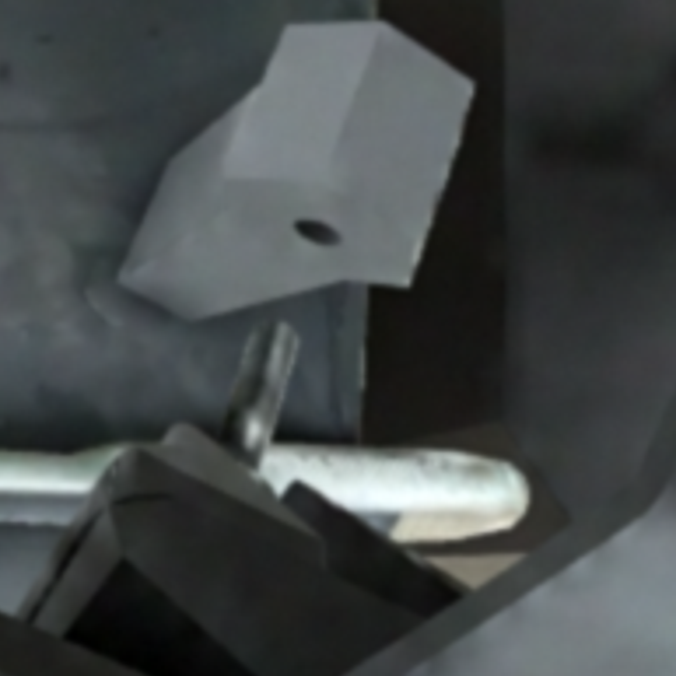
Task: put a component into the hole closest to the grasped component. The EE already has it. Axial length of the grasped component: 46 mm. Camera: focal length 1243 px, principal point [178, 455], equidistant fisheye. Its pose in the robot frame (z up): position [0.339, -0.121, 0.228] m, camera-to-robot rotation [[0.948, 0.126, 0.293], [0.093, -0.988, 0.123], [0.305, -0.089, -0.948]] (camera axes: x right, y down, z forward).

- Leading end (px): [275, 336]
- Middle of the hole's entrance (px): [318, 233]
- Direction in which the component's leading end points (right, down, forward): [0.26, -0.75, 0.60]
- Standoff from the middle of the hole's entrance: 18.5 mm
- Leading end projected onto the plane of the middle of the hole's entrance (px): [313, 240]
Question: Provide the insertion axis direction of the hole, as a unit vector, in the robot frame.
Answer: [0.30, 0.96, 0.00]
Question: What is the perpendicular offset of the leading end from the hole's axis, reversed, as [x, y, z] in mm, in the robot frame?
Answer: [-0.6, 0.2, 3.5]
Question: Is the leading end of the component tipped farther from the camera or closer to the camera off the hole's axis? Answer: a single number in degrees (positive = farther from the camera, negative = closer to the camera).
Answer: 25
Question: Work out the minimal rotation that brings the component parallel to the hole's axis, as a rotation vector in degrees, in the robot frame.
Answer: [24, -7, 4]
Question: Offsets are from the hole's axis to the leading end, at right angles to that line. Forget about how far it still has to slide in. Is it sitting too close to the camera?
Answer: No
